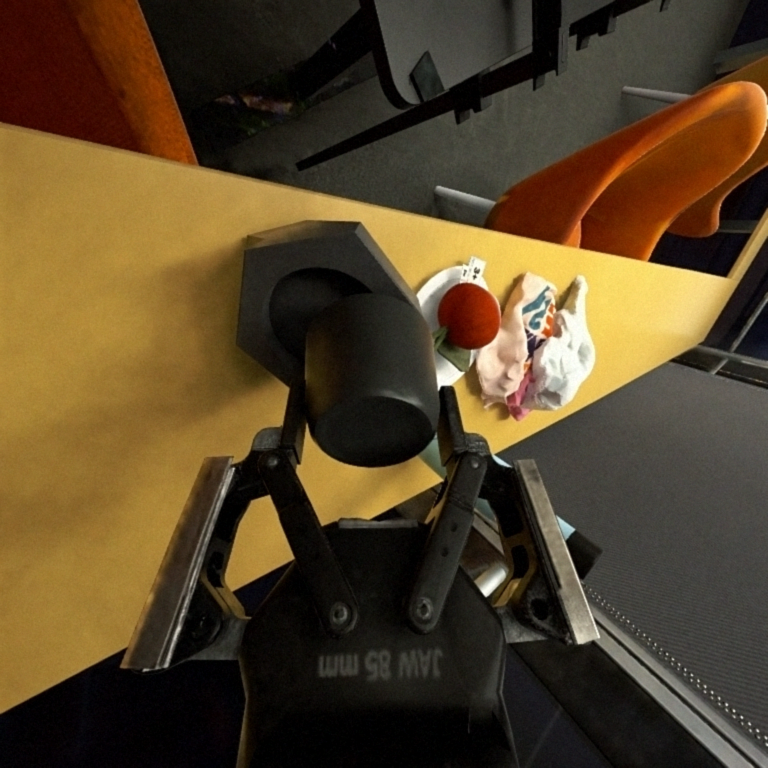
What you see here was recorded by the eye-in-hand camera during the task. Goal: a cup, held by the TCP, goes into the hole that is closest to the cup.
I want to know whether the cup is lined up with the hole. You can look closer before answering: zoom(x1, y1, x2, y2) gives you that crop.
zoom(190, 160, 590, 560)
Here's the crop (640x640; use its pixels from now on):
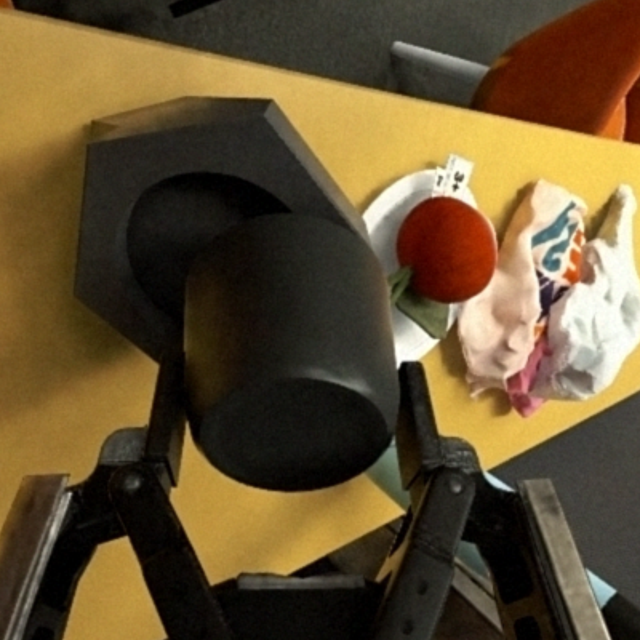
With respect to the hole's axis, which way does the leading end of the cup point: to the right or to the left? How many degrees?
5° left
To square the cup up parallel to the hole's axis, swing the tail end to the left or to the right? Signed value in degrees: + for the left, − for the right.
5
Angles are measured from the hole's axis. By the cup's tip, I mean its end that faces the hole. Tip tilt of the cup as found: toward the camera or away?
As found, the tip is tilted 6° toward the camera.
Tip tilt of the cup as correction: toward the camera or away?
As correction, the tip should be tilted 6° away from the camera.
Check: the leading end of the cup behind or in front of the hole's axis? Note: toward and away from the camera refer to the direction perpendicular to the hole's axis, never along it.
Behind
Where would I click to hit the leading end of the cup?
[288, 305]
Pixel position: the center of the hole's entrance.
[218, 274]
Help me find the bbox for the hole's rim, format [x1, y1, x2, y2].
[114, 172, 318, 355]
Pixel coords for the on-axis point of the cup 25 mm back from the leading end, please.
[289, 345]
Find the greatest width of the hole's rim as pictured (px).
210
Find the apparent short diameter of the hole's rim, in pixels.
176
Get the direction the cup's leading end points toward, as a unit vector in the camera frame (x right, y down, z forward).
[-0.05, -0.67, 0.74]
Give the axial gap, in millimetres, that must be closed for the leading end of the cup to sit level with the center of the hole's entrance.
8 mm
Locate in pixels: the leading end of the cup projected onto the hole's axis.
[214, 283]
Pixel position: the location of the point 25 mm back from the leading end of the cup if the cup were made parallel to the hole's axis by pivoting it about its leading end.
[285, 339]
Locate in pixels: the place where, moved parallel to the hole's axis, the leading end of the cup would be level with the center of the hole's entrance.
[289, 295]
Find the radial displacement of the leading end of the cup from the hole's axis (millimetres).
30
